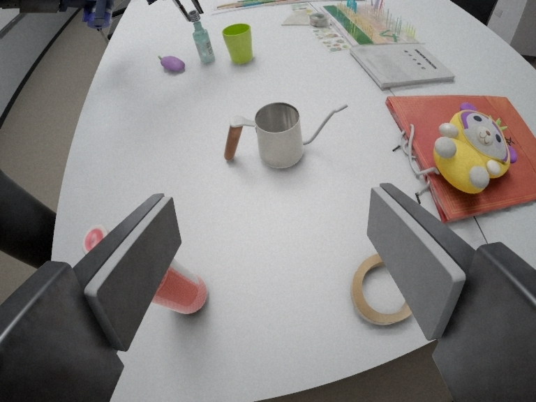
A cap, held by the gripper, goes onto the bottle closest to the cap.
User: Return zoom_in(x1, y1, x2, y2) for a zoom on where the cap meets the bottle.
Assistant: zoom_in(140, 0, 240, 100)
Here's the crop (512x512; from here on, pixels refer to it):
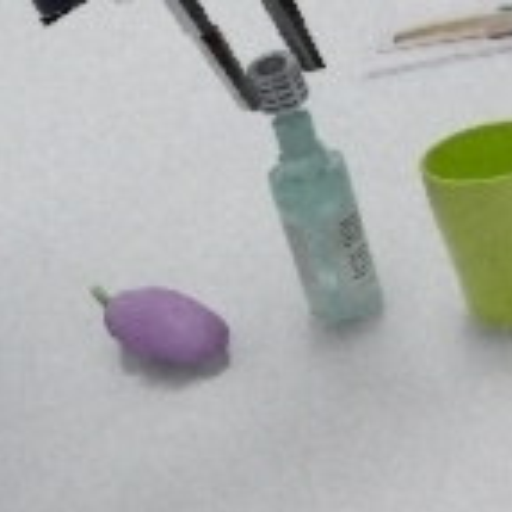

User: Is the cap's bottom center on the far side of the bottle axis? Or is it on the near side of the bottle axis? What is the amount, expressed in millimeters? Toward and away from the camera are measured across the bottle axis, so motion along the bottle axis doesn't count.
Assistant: Unclear from this view: probably between 11.0 mm to the near side and 11.0 mm to the far side. A closer look or another angle would help.

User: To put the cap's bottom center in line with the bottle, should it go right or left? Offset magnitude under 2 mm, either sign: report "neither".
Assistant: neither

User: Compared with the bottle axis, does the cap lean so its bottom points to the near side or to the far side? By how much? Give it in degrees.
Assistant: 19° to the far side

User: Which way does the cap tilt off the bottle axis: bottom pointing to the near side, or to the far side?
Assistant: Far side

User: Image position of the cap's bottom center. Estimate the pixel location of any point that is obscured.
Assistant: [283, 97]

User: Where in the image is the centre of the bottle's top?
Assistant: [290, 117]

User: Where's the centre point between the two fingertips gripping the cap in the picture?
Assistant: [282, 87]

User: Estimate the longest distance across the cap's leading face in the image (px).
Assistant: 56

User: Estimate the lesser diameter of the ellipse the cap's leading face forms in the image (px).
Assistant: 32

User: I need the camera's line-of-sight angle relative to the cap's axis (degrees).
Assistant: 51

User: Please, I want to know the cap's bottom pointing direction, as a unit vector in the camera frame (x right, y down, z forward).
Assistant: [0.05, 0.18, 0.98]

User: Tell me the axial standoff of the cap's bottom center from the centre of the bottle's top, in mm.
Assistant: 12.0

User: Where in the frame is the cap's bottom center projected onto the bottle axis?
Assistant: [284, 97]
